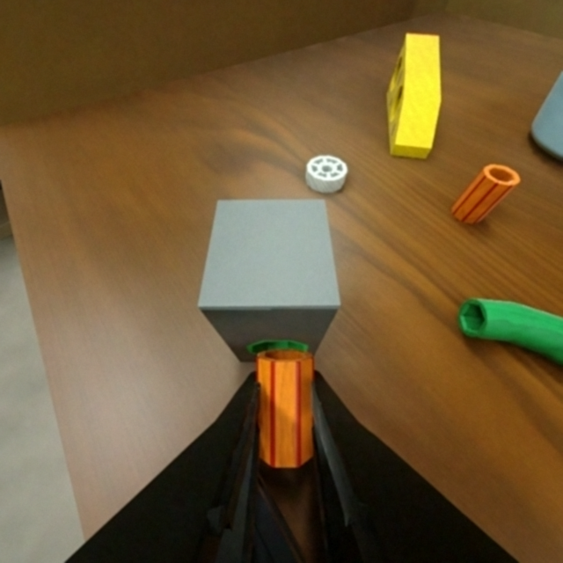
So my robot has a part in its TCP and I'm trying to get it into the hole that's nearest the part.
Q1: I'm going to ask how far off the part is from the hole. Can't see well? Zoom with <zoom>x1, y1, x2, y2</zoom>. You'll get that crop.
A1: <zoom>190, 280, 390, 480</zoom>
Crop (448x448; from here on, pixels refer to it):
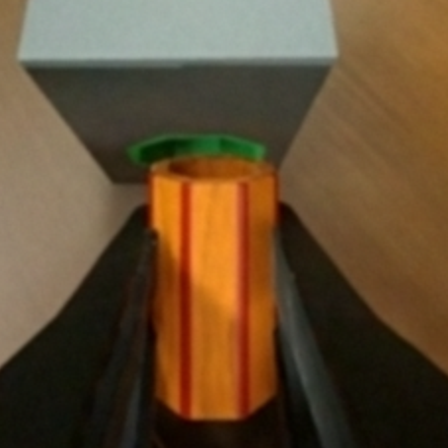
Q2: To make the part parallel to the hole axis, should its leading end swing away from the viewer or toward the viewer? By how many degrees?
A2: 26 degrees away
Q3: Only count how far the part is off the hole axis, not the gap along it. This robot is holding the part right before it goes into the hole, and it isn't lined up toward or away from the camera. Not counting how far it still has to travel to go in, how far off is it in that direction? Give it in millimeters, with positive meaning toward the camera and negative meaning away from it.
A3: +10.7 mm
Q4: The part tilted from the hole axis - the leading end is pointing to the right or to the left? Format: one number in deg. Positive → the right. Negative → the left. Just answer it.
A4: 0
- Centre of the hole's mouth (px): [196, 155]
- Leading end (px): [213, 167]
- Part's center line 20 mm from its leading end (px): [213, 287]
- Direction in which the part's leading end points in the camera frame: [0.00, -1.00, 0.08]
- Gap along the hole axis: 4.8 mm
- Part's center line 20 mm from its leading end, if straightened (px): [215, 301]
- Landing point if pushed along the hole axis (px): [213, 139]
